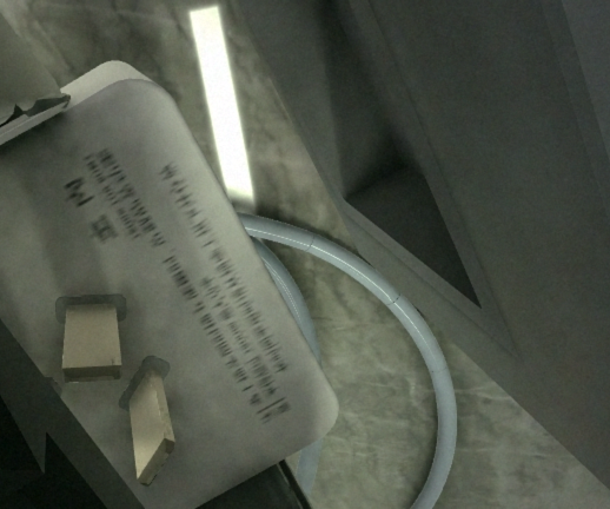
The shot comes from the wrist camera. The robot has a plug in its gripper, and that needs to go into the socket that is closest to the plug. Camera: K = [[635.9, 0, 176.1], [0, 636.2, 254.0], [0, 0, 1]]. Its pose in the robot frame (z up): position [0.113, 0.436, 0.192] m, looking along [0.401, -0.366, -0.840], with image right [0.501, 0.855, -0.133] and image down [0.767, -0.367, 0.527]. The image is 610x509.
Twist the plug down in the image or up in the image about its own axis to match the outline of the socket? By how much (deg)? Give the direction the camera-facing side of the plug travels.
down, 1.9 degrees
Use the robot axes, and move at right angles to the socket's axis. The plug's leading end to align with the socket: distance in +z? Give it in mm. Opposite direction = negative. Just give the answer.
-7.9
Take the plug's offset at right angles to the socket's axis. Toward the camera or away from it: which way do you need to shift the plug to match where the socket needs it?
Away
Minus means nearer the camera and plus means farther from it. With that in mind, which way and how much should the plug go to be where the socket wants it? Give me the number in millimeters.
+7.3 mm
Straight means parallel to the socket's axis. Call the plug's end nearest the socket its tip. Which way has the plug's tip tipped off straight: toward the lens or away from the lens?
Away from the lens, by 2.3°.
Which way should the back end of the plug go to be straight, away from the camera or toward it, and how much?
Away from the camera, 2.3 degrees.
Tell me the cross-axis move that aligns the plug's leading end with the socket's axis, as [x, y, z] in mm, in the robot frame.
[-1.1, -2.5, -7.9]
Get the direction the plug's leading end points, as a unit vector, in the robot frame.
[0.03, 0.94, -0.34]
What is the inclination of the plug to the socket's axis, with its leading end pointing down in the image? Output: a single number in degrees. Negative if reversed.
+0.8
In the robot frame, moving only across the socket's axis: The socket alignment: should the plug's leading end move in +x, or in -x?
-x
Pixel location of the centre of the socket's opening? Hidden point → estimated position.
(336, 112)
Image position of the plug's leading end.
(221, 207)
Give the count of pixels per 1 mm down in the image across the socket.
5.5
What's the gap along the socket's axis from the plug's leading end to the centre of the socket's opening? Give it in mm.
26.8 mm
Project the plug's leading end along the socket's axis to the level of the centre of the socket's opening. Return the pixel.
(356, 126)
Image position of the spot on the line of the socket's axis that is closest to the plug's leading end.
(209, 188)
